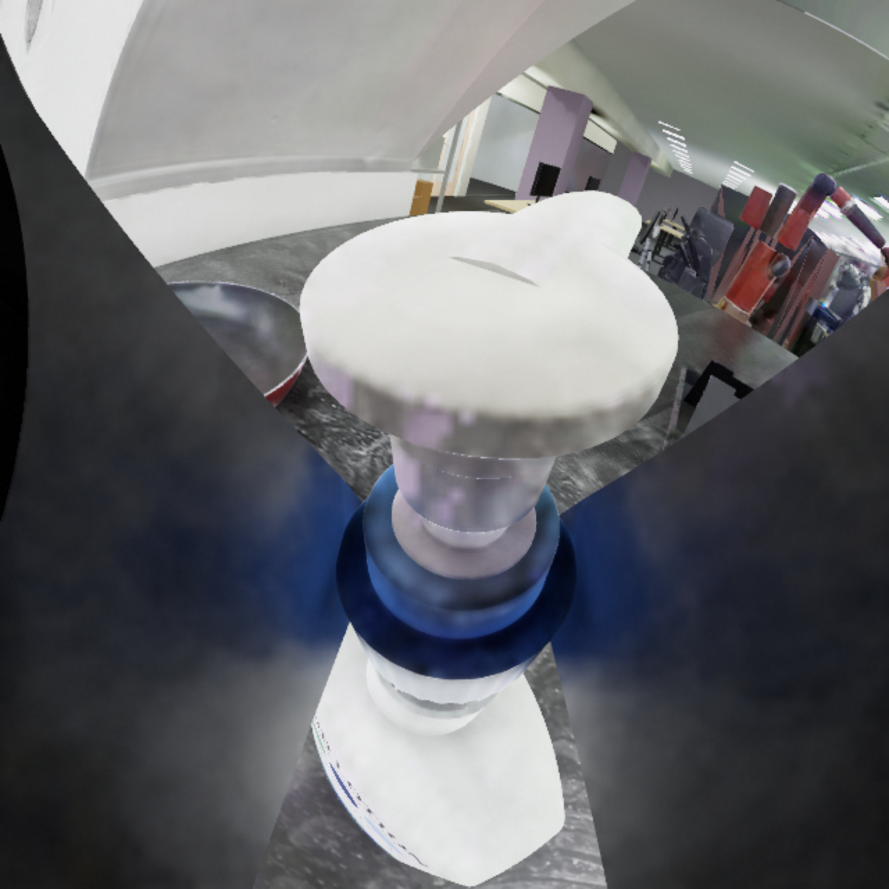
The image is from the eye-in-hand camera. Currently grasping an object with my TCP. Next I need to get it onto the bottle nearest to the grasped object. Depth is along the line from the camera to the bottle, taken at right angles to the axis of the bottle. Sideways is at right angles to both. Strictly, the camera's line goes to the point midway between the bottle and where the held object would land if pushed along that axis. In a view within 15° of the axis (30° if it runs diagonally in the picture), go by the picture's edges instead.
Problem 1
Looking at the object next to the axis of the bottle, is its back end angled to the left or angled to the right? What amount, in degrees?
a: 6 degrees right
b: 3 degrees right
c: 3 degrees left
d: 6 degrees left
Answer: d
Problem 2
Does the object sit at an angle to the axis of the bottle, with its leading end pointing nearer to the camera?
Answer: no
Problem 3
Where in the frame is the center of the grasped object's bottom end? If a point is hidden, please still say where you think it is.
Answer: (451, 613)
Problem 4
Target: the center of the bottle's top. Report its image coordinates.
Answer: (441, 653)
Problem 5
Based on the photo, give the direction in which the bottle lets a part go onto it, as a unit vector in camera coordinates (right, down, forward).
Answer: [-0.22, 0.75, 0.63]
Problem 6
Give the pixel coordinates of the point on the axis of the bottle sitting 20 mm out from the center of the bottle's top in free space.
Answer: (469, 603)
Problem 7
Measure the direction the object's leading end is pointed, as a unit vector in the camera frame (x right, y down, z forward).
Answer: [-0.03, 0.65, 0.76]
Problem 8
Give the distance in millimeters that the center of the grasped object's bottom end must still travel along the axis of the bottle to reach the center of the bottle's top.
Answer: 15.6 mm
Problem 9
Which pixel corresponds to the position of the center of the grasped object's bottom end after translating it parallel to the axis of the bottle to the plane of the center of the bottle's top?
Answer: (432, 651)
